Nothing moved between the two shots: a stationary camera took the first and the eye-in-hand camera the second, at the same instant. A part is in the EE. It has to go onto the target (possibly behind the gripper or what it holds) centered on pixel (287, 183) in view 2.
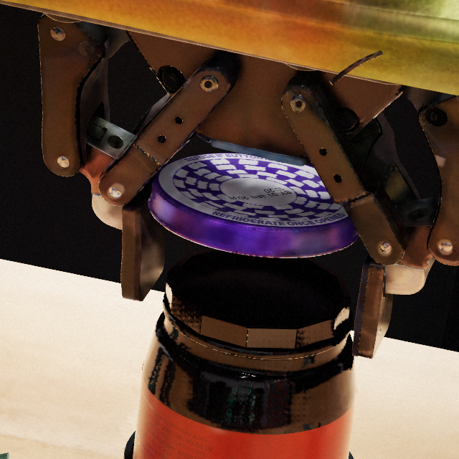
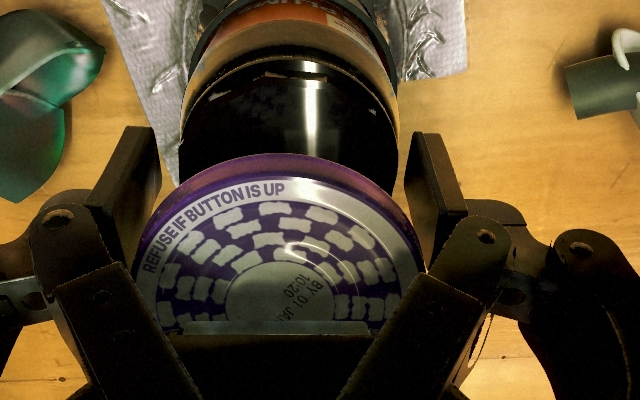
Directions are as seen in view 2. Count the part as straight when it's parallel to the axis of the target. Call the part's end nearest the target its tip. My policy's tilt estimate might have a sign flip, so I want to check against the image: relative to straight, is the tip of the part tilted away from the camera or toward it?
The tip is tilted away from the camera.
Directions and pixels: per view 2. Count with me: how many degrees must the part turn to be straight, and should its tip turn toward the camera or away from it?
3.9 degrees, toward the camera.
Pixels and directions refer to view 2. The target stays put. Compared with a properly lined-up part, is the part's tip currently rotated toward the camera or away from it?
The tip is rotated 3.9° away from the camera.
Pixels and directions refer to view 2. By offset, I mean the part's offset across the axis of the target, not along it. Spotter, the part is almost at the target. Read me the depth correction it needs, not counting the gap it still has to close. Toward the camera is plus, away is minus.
+11.8 mm
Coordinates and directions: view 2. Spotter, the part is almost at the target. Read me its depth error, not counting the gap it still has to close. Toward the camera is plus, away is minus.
-11.8 mm
